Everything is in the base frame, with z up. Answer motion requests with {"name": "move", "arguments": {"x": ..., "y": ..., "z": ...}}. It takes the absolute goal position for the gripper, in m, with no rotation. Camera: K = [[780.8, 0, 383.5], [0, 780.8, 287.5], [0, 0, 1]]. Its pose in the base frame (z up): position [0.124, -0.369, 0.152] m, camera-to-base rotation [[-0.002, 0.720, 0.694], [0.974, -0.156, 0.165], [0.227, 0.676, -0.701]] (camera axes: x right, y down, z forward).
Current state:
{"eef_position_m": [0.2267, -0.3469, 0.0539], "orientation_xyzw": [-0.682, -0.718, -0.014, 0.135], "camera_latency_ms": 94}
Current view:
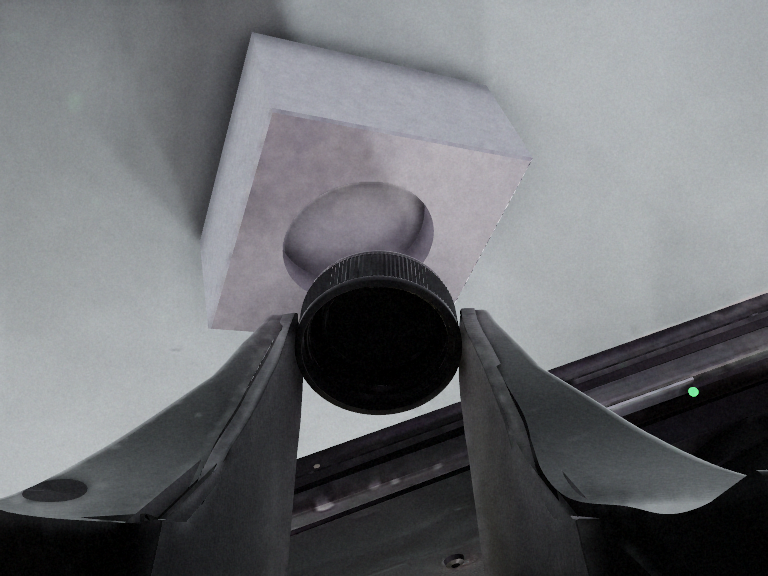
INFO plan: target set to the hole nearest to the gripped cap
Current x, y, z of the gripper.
[0.2267, -0.3469, 0.0539]
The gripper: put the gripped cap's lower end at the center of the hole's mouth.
{"name": "move", "arguments": {"x": 0.2251, "y": -0.3467, "z": 0.0352}}
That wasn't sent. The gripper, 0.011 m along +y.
{"name": "move", "arguments": {"x": 0.2267, "y": -0.3359, "z": 0.0539}}
